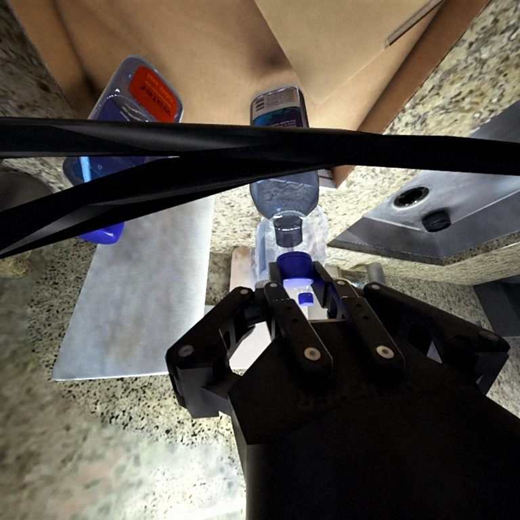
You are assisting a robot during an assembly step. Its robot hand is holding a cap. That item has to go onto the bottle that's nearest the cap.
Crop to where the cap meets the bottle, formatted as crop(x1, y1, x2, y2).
crop(250, 210, 350, 310)
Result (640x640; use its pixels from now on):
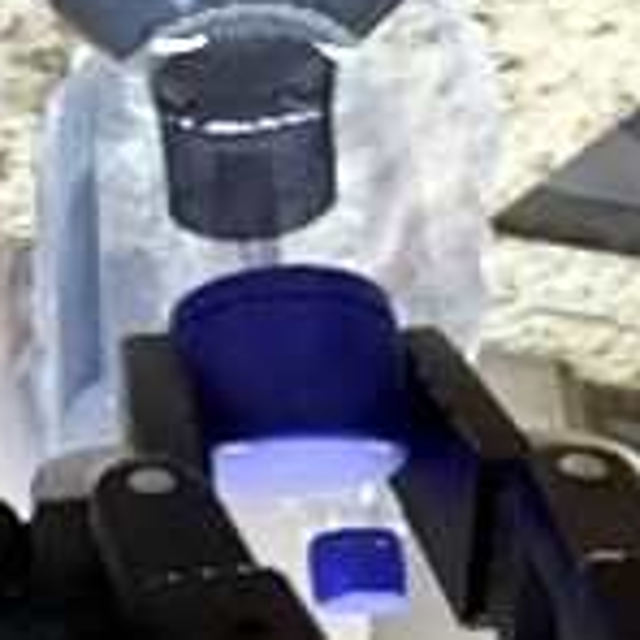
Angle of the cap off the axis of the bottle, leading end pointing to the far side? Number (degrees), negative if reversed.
-1
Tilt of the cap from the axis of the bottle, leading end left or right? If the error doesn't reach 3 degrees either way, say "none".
none
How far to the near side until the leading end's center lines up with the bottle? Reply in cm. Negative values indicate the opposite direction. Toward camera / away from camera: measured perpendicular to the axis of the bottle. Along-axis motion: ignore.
0.49
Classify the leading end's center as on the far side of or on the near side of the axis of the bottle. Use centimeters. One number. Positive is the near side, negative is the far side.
-0.49
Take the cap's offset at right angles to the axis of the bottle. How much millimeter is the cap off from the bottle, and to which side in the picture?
2.0 mm to the right
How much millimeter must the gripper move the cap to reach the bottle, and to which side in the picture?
2.0 mm to the left
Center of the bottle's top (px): (252, 202)
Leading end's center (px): (277, 310)
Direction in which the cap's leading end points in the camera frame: [-0.02, -0.92, 0.40]
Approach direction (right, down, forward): [-0.02, -0.91, 0.41]
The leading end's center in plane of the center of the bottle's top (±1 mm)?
No
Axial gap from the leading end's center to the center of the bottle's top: 1.37 cm
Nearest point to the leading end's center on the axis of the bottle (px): (260, 296)
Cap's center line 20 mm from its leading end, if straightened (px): (291, 456)
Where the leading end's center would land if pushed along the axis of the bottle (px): (268, 218)
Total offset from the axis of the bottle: 0.52 cm
